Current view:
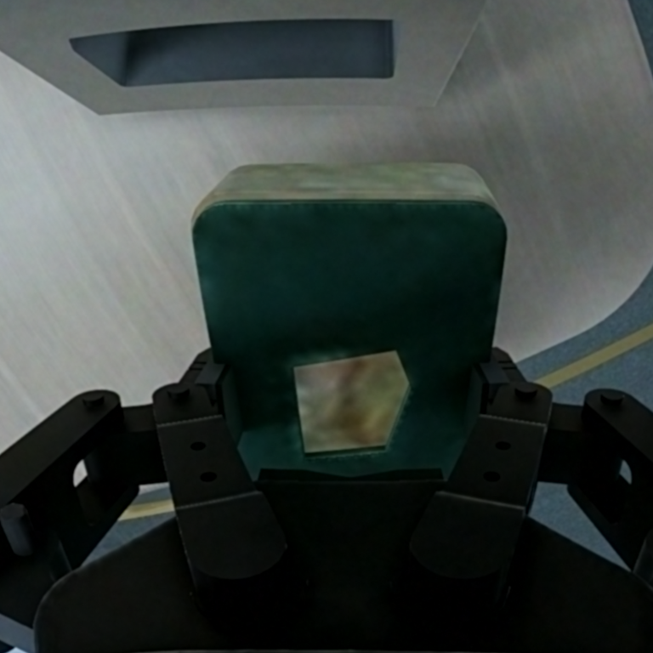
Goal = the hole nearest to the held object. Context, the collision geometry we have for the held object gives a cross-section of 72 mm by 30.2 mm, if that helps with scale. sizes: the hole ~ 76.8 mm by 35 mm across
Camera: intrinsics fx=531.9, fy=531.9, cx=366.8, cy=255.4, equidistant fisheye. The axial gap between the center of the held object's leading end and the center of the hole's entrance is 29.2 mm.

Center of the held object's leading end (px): x=347, y=176
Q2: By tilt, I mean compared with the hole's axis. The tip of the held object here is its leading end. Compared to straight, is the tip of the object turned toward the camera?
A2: Yes
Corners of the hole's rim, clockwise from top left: x=60, y=39, x=406, y=20, x=392, y=79, x=119, y=88
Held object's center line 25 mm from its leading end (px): x=349, y=273
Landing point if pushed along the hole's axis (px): x=348, y=58
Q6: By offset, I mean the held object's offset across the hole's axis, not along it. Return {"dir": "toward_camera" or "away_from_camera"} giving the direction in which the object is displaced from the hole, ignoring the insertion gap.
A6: {"dir": "away_from_camera"}
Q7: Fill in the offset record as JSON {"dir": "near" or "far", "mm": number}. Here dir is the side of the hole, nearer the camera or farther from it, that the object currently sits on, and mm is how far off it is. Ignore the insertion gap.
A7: {"dir": "far", "mm": 1}
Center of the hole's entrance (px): x=236, y=54
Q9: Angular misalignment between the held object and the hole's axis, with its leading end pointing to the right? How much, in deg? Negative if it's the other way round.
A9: -4
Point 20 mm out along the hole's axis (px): x=231, y=134
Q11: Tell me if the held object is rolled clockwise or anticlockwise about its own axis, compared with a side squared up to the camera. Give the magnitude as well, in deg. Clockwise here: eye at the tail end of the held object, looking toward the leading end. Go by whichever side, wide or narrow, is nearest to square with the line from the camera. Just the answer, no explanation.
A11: 1° anticlockwise
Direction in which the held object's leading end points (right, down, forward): [0.00, -0.91, -0.43]
